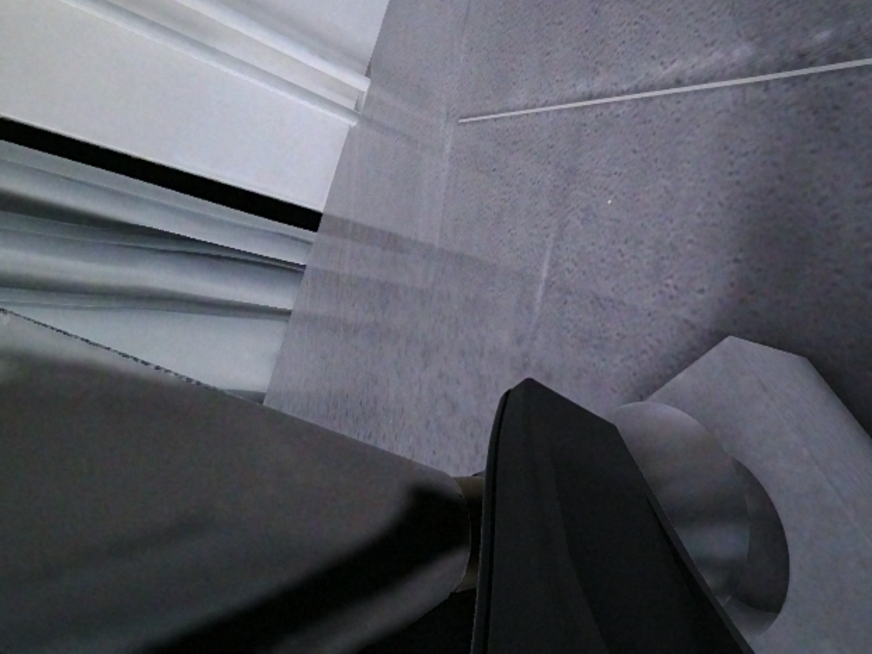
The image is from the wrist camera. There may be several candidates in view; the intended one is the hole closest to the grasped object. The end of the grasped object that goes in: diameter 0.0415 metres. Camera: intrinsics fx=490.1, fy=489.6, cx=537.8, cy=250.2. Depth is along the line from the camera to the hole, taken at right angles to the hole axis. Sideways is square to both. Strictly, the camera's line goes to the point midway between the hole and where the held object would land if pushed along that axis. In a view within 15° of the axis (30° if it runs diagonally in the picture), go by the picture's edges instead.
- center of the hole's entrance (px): [696, 534]
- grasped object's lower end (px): [648, 505]
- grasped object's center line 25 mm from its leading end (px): [575, 515]
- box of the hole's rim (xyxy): [624, 440, 789, 645]
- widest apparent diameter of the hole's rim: 214 px
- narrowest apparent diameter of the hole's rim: 153 px
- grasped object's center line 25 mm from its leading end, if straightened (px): [567, 517]
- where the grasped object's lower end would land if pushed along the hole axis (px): [713, 494]
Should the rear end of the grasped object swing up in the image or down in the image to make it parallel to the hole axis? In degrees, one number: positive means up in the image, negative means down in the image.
0
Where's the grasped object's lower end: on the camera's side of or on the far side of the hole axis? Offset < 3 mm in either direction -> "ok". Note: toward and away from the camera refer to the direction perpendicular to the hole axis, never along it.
camera's side
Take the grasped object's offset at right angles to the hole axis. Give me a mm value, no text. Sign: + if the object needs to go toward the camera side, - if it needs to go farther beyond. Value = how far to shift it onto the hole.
-8
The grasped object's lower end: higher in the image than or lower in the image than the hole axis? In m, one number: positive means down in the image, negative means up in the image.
-0.008
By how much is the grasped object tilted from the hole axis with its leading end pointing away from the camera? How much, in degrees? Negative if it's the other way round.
5
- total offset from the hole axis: 0.011 m
